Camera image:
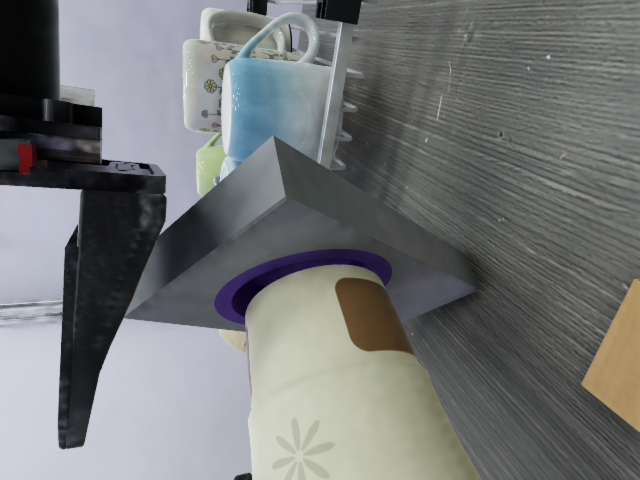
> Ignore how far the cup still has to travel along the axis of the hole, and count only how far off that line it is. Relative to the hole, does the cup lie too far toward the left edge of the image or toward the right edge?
It lies too far toward the right edge.
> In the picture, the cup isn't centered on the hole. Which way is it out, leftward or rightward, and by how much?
Rightward, 3.9 mm
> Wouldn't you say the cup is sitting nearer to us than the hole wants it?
Yes
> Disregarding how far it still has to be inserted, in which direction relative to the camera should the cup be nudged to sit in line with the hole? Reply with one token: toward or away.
away
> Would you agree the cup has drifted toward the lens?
Yes
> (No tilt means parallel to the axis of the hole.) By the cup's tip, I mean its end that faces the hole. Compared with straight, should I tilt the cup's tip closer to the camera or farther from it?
Closer to the camera.
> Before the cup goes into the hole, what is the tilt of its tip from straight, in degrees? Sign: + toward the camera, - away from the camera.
-7.7°
